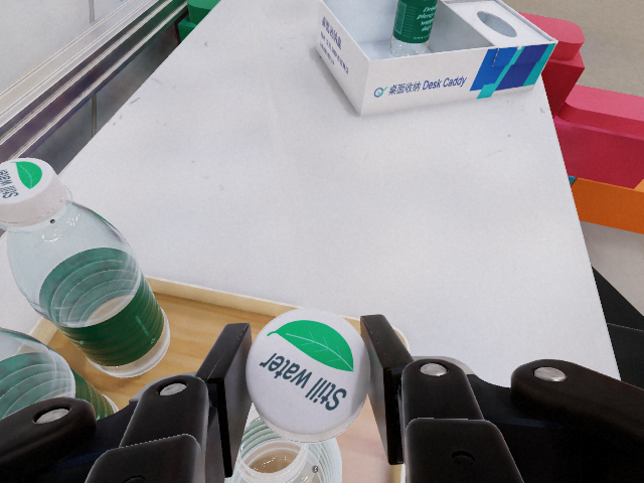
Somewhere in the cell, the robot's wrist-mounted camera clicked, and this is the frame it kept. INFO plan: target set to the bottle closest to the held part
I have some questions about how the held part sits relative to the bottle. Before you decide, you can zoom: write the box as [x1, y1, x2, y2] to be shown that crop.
[180, 213, 450, 483]
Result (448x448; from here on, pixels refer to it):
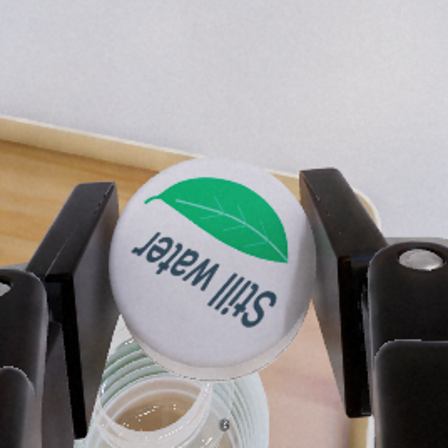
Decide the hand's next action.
Tilt the held part's tail end 4° to the right and 6° toward the top of the picture, pivoting on its lower end. Move the held part 11.5 mm to the left and 8.9 mm toward the bottom of the picture. Then push it straight on.
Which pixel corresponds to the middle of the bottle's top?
(148,366)
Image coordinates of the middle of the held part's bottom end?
(215,276)
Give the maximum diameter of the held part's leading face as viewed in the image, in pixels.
199
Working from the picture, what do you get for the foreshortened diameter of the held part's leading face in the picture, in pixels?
191
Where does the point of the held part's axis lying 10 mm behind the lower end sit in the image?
(213,260)
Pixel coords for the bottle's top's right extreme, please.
(215,367)
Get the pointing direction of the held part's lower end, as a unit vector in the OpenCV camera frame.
[0.00, 0.53, 0.85]
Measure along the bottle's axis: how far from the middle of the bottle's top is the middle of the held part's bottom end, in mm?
Unclear when looking along the axis: about 18 to 33 mm. A side view would settle it.
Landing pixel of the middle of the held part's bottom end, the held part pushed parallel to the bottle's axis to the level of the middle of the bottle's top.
(209,319)
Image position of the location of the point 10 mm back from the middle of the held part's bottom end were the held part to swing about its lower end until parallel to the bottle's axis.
(217,254)
